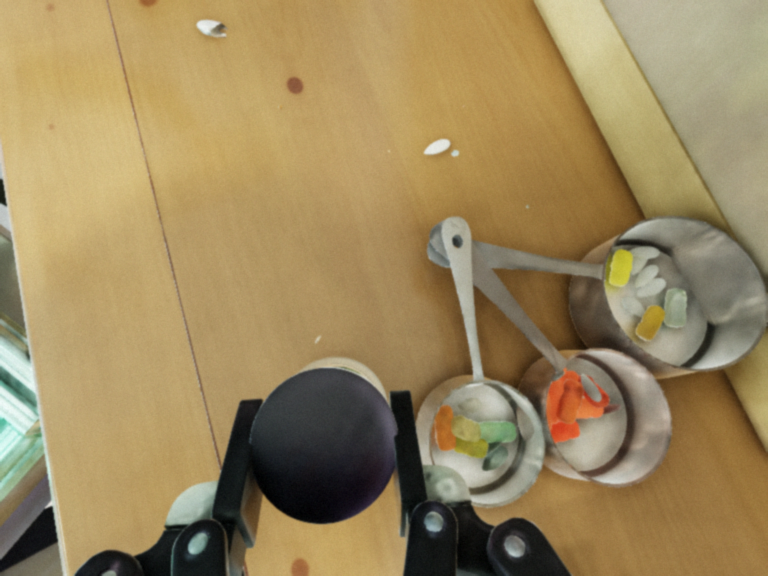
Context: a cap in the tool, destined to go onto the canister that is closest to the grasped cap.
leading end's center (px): [327, 436]
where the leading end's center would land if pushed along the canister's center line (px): [329, 432]
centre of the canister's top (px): [333, 411]
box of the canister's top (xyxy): [280, 358, 385, 468]
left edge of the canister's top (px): [279, 412]
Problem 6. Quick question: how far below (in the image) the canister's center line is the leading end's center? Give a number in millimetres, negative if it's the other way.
7.0
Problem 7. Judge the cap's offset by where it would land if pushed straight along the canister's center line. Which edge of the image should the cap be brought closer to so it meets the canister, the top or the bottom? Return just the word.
top
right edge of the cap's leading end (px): [396, 436]
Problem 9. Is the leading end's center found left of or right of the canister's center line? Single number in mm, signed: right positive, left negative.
-1.2
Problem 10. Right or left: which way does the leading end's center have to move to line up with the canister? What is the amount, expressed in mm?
right, 1.2 mm
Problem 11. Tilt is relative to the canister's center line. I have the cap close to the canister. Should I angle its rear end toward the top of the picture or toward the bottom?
Top
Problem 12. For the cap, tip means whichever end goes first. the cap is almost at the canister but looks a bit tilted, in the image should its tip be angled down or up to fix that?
its tip should be angled down.
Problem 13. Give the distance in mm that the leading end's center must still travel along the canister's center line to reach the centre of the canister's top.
Hard to tell from nearly end-on: roughly 3 to 19 mm. A side view would settle it.
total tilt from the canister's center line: 4.7°
